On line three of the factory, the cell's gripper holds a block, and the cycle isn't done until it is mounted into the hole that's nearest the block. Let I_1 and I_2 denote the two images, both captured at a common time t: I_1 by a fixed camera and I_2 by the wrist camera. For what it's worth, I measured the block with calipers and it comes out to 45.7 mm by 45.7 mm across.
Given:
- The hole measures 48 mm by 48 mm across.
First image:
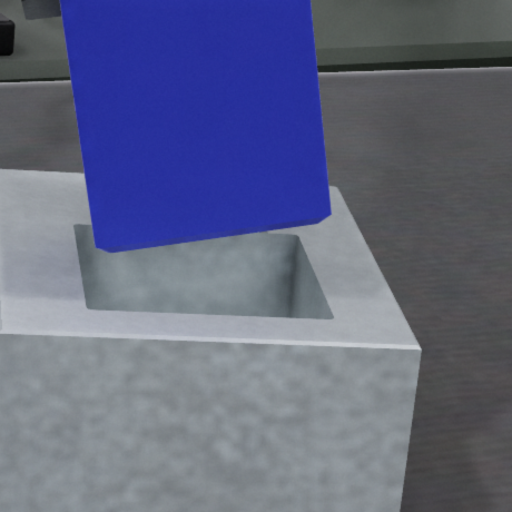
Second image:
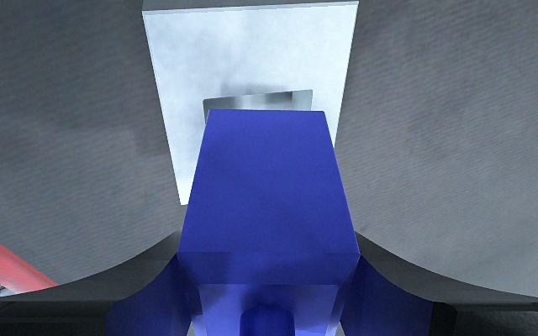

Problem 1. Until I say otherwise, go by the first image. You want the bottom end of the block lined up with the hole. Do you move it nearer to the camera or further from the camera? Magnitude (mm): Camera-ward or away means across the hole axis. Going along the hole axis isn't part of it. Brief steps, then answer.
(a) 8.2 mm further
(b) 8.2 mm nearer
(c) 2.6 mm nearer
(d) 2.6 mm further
The first image: leading end at (203, 202), hole at (198, 269)
The second image: leading end at (265, 152), hole at (259, 139)
Let g be the gap along the axis, d the offset away from the first image's camera, and s the offset to the right in the first image
s ≈ -0.2 mm
In the first image it looks 13.5 mm out along the axis: 0.94 g + 0.35 d = 13.5
In the second image it looks 6.2 mm out along the axis: 0.61 g - 0.73 d + 0.31 s = 6.2
Solving: g = 13.4 mm, d = 2.6 mm
=> c

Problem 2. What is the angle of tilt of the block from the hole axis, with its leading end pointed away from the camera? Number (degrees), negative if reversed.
+2

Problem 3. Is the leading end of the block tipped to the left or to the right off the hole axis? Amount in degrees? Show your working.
Leading end at (203, 202)
30 mm back along its center line: (186, 59)
If it were straight, that would be at (217, 58)
The difference has a component of 30.9 px to the left
At about 5.12 px/mm, that's 30.9 / 5.12 = 6.0 mm
Its rear end leans asin(6.0 / 30) = 12° that way, so its leading end points to the right
=> Right, 12°

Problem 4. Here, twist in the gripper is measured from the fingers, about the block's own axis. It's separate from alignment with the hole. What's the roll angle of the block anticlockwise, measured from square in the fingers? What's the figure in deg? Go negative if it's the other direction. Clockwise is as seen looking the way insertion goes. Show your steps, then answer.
Across its leading end, its midline runs from (93, 218) to (313, 187)
Square in the fingers, that would run from (93, 218) to (313, 187)
So it's rolled about 0°
=> 0
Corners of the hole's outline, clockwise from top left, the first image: (73, 223), (297, 234), (335, 319), (86, 309)
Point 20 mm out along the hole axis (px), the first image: (207, 175)
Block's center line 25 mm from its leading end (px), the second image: (266, 193)
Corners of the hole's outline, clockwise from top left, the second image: (202, 99), (313, 89), (304, 172), (212, 184)
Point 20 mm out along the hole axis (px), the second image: (268, 166)
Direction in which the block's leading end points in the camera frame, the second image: [-0.01, -0.65, 0.76]
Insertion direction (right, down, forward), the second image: [-0.21, -0.63, 0.74]
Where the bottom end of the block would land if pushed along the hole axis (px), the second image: (259, 135)
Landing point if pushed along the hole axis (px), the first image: (198, 265)

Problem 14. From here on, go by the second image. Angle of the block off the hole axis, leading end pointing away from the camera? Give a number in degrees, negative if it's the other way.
+3
